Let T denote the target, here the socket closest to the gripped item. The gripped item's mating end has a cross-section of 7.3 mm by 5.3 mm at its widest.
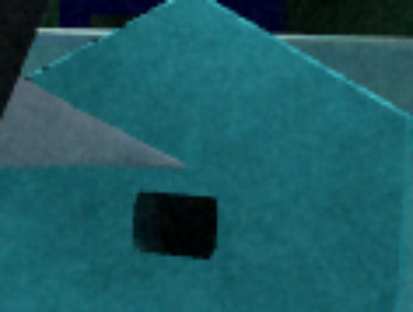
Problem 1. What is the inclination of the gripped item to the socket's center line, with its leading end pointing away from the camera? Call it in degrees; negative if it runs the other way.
-3
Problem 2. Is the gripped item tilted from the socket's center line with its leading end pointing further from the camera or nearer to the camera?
nearer
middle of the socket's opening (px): (174, 224)
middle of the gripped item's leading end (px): (150, 163)
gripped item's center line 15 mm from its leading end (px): (88, 148)
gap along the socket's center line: 12.5 mm
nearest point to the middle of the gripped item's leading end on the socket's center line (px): (134, 217)
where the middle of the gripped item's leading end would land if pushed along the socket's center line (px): (189, 174)
